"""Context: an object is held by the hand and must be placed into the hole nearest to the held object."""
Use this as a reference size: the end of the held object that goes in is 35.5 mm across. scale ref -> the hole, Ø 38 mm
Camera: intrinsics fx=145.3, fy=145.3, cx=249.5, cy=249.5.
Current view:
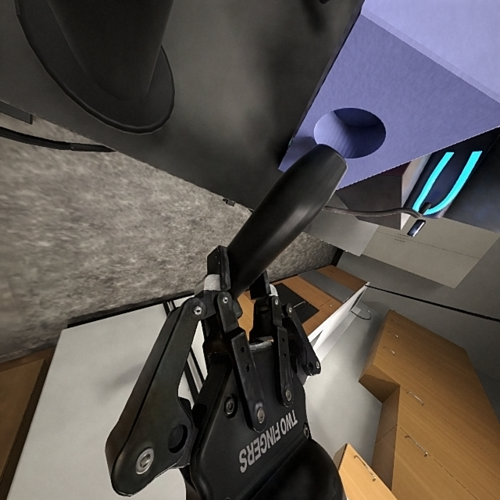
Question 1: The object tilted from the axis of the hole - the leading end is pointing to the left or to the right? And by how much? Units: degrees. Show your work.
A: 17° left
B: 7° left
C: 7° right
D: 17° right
Leading end at (332, 156)
50 mm back along its center line: (279, 218)
If it were straight, that would be at (295, 229)
The difference has a component of 20.0 px to the left
At about 1.39 px/mm, that's 20.0 / 1.39 = 14.4 mm
Its tail end leans asin(14.4 / 50) = 17° that way, so its leading end points to the right
Answer: D
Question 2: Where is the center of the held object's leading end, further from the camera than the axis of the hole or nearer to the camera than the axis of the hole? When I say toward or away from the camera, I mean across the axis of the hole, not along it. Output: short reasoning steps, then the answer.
Leading end at (332, 156), hole at (345, 137)
Gap along the axis ≈ 8.7 mm
Pushed straight in, it lands at (339, 142)
Its miss has a component of 6.1 px further from the camera
Scale that way ≈ 1.27 px/mm
Offset = 6.1 / 1.27 = 4.8 mm
Answer: further
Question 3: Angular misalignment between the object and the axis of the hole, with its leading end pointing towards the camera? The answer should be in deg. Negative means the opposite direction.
13
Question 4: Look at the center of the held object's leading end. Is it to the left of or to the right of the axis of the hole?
left
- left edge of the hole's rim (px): (314, 129)
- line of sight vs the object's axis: 74°
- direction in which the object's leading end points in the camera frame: [0.58, -0.70, -0.41]
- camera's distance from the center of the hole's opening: 12.1 cm
